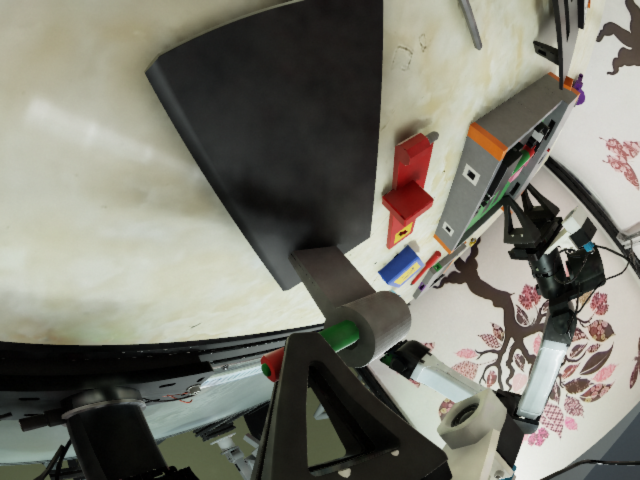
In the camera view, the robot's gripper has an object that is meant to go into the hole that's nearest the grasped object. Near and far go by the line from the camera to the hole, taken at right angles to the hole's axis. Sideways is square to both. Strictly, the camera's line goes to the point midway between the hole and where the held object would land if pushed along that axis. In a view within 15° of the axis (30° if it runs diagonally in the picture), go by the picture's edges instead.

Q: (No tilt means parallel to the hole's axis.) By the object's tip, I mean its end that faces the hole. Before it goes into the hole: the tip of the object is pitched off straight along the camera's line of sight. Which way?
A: Toward the lens
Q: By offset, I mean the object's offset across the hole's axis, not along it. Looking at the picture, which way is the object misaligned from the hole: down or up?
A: Up
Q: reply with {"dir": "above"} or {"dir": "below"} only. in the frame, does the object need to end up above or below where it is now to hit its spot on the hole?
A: {"dir": "below"}
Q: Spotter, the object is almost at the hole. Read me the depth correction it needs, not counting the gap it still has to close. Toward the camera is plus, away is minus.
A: -5.6 mm
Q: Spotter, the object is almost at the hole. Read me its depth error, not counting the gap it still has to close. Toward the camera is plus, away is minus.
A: +5.6 mm
